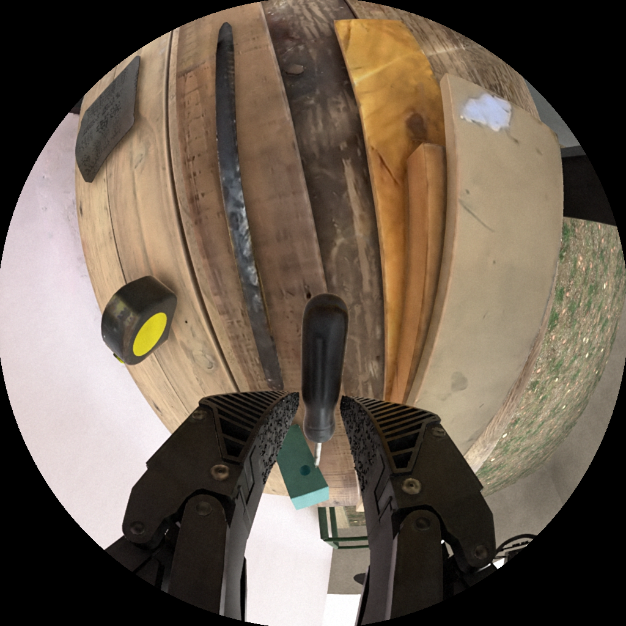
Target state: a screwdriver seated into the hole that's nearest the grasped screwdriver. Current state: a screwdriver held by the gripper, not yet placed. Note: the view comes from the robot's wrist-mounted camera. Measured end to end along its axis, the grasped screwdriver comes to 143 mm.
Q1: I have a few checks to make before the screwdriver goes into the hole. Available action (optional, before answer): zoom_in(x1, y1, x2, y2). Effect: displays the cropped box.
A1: zoom_in(270, 420, 370, 520)
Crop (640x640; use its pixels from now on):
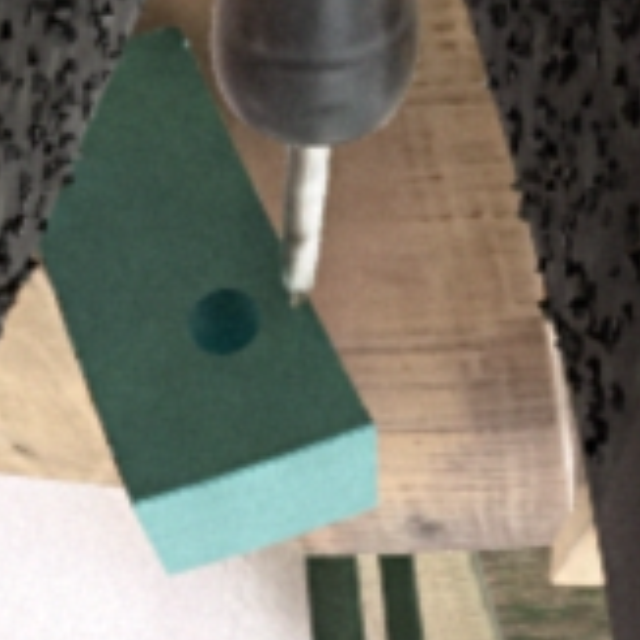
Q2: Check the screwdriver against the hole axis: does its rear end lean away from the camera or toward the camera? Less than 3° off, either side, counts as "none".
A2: none
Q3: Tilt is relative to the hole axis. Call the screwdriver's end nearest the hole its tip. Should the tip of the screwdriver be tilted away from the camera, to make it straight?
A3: No
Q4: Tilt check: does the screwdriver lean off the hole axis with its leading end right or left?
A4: Left
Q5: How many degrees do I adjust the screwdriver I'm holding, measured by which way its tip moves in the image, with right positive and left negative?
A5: 5°
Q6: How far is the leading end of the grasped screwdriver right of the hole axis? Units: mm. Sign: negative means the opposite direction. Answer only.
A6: 9.0
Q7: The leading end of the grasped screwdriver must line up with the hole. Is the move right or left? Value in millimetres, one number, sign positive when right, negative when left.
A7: -9.0
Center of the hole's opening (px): [224, 321]
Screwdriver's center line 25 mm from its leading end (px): [304, 215]
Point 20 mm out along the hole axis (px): [208, 250]
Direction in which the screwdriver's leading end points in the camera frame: [-0.03, 0.91, 0.41]
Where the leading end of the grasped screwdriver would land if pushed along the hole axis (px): [295, 306]
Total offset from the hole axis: 9.0 mm
